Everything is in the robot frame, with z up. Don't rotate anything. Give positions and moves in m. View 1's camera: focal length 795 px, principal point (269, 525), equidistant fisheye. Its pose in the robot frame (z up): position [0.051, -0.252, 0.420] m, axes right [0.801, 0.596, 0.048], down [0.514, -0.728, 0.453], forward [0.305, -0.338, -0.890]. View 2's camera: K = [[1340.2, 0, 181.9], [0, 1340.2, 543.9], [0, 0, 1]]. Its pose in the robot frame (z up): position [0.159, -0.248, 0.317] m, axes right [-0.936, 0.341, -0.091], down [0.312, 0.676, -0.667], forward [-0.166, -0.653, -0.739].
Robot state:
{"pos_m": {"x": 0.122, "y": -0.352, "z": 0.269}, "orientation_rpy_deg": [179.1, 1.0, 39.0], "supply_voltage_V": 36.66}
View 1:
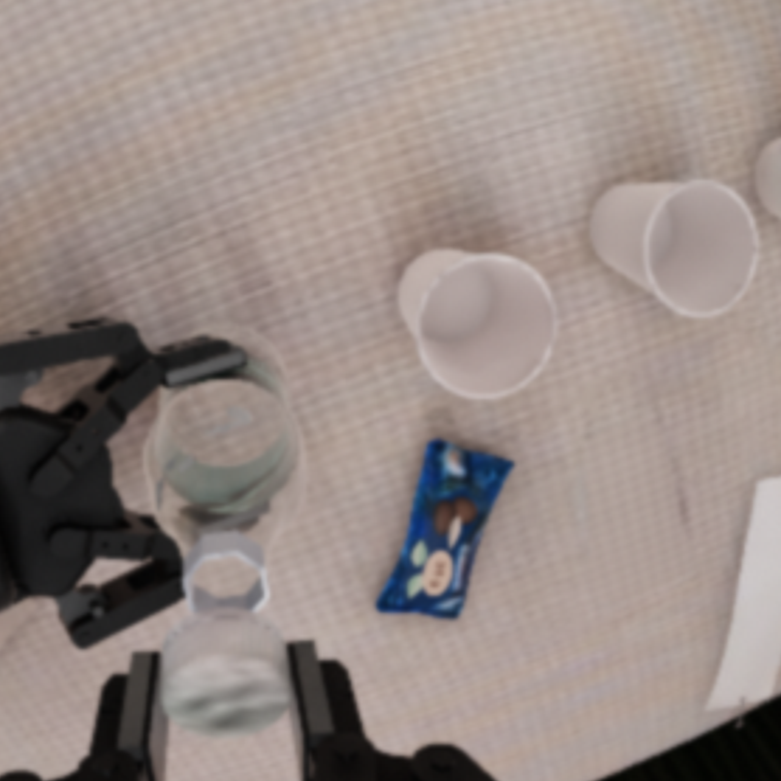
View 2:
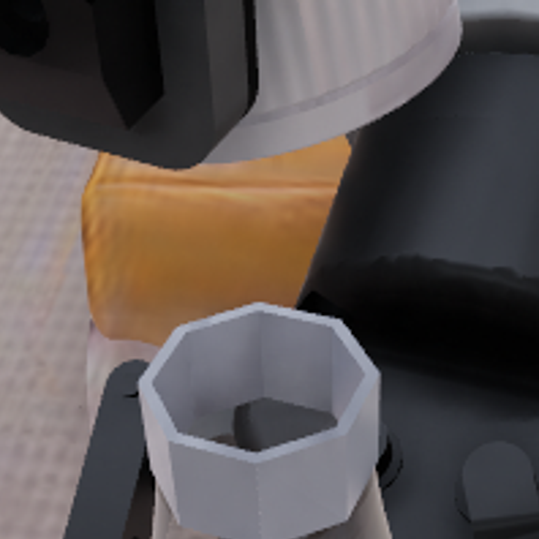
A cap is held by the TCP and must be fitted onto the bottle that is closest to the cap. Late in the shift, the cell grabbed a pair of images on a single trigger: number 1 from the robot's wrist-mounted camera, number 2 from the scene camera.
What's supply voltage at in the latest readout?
36.66 V
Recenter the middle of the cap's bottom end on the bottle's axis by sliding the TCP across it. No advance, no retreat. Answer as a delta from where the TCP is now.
{"x": 0.003, "y": -0.003, "z": 0.000}
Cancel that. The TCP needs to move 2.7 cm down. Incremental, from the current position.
{"x": 0.000, "y": 0.000, "z": -0.027}
